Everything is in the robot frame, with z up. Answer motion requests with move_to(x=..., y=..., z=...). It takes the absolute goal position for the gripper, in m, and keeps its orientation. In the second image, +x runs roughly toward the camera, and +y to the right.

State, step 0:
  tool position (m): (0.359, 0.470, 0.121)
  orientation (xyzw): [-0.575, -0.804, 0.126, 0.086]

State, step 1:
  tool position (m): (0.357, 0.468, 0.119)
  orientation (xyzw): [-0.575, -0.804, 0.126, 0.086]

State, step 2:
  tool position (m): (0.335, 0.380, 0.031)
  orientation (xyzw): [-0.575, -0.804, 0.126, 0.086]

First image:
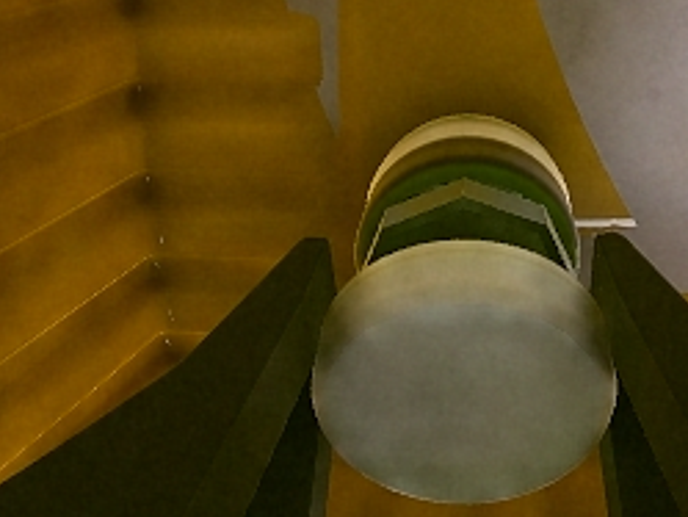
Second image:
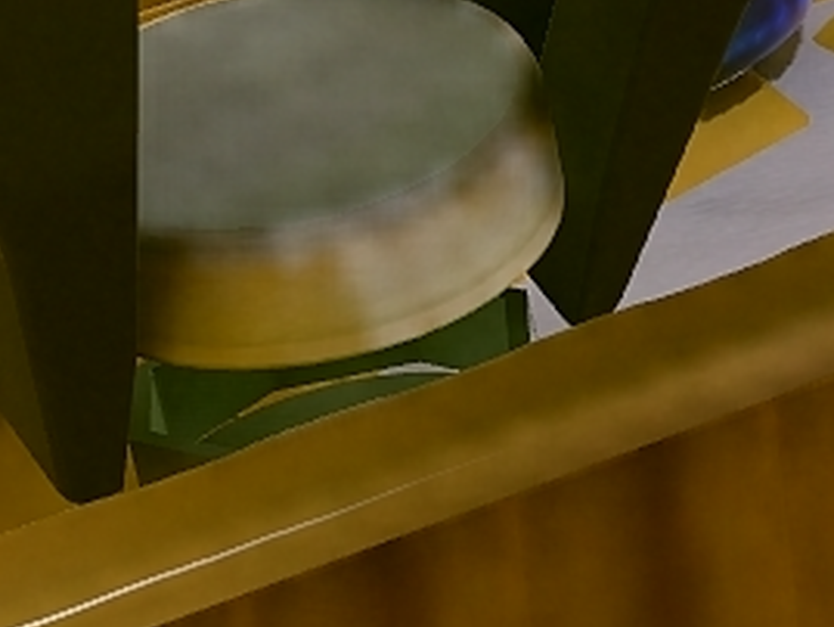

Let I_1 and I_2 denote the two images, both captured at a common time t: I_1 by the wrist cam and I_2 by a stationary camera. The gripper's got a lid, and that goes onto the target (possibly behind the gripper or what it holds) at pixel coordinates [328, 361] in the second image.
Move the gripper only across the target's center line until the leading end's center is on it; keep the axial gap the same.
move_to(x=0.333, y=0.380, z=0.031)
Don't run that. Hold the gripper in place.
move_to(x=0.335, y=0.380, z=0.031)
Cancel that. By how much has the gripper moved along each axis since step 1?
(-0.022, -0.088, -0.088)
